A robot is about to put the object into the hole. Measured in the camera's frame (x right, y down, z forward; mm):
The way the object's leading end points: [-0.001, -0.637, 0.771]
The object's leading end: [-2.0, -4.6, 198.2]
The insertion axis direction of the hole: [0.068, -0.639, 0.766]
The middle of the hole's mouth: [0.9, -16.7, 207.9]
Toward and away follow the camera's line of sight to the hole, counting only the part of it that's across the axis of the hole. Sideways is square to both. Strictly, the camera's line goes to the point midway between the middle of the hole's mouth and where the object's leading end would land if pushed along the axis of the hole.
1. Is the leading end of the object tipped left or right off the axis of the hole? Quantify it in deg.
Left, 4°
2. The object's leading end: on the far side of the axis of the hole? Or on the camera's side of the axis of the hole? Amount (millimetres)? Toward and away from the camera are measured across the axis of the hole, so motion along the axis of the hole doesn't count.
Far side, 3 mm
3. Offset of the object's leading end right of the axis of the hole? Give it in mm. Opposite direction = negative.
-1
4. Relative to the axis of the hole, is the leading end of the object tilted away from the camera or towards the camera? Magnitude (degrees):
Away, 1°
